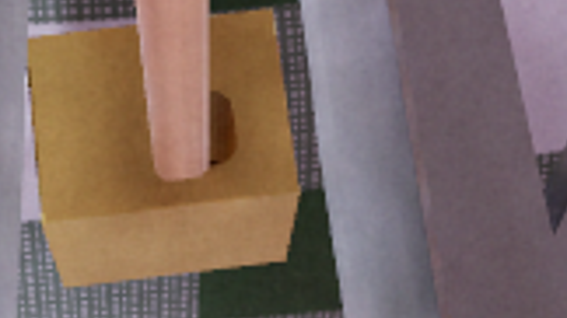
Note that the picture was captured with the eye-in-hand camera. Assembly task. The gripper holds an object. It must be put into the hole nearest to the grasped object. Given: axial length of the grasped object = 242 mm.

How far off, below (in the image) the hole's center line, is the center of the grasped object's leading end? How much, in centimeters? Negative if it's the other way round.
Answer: 0.37
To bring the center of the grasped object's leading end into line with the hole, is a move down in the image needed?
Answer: no
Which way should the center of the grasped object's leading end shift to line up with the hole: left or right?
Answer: right
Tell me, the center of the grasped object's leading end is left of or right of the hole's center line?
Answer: left
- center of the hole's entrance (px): (196, 129)
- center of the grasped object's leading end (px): (180, 154)
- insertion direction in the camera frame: [0.01, 0.37, 0.93]
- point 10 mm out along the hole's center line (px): (196, 105)
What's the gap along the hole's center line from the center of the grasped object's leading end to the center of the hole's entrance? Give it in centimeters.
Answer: Hard to tell from nearly end-on: roughly 0.00 to 0.80 cm. A side view would help.
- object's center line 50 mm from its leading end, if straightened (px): (174, 12)
